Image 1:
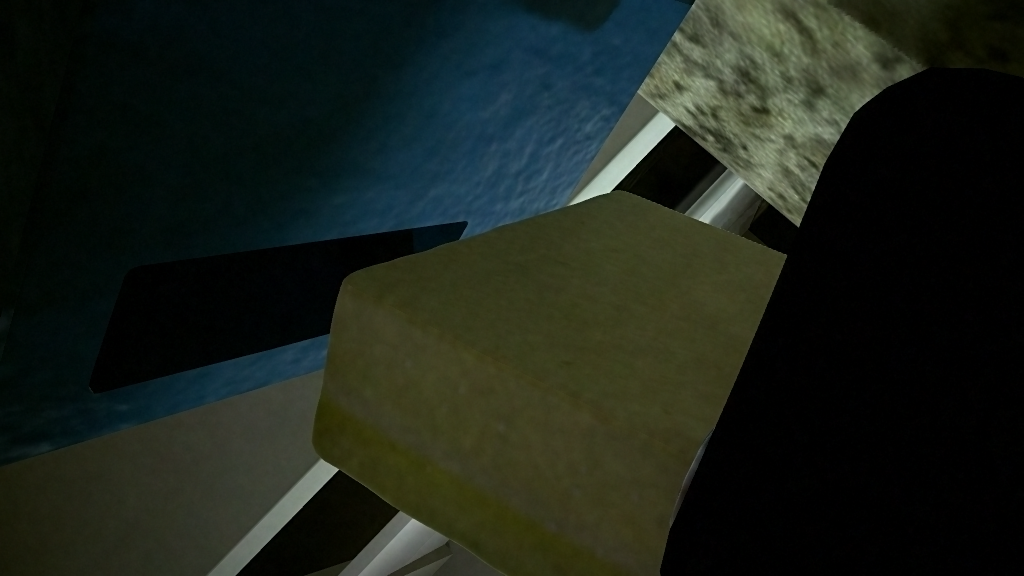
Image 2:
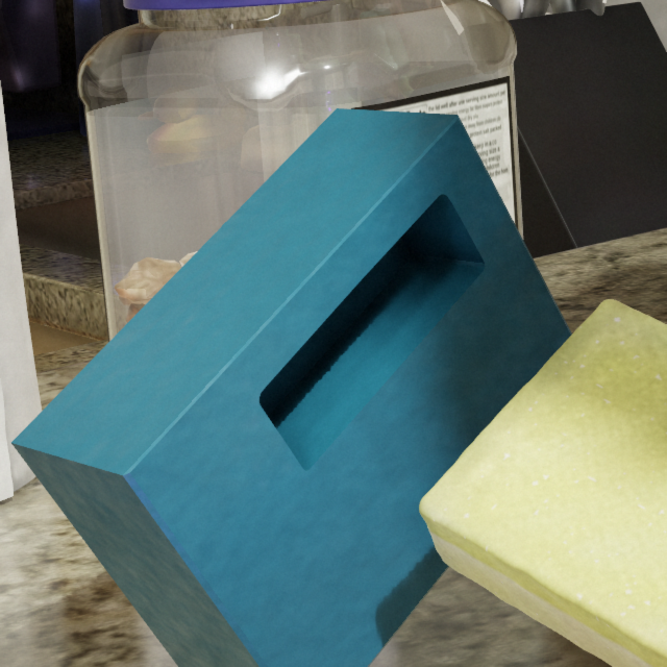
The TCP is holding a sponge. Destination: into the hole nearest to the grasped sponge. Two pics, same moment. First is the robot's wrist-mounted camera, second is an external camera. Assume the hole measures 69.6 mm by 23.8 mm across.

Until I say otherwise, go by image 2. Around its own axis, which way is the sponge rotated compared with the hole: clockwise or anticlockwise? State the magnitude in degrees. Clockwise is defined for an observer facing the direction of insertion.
2° anticlockwise

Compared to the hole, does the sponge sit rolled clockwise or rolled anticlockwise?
anticlockwise

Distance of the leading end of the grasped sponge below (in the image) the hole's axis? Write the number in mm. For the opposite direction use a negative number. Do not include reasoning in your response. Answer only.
15

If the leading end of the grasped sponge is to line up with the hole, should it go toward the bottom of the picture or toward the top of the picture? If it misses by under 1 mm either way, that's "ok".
up

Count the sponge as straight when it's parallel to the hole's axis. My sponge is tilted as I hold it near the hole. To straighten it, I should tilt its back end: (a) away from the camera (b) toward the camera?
b

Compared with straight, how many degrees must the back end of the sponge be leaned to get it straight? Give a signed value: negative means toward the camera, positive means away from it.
-10°

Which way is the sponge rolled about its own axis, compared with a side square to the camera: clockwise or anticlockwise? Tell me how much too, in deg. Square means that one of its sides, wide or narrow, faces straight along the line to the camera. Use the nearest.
26° clockwise

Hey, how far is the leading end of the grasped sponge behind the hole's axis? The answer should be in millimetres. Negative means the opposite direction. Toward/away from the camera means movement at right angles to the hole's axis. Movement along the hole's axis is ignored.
22

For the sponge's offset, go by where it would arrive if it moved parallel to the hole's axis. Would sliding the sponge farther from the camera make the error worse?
Yes

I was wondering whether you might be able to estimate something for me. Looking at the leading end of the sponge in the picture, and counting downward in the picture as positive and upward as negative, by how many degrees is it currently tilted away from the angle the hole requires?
-14°
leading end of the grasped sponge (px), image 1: (488, 291)
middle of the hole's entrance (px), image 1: (308, 294)
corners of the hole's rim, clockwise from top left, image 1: (127, 267), (471, 219), (418, 311), (82, 398)
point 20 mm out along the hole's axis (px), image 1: (384, 379)
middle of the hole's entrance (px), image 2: (376, 328)
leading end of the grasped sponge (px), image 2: (521, 423)
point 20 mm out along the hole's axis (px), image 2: (439, 339)
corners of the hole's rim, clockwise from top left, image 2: (444, 188), (486, 266), (305, 474), (255, 396)
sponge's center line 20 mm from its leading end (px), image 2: (592, 461)
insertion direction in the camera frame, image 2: [-0.66, -0.12, 0.74]
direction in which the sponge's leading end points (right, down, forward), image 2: [-0.70, -0.38, 0.60]
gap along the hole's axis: 28 mm
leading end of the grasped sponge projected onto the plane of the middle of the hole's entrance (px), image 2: (431, 405)
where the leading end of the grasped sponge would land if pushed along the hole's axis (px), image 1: (360, 165)
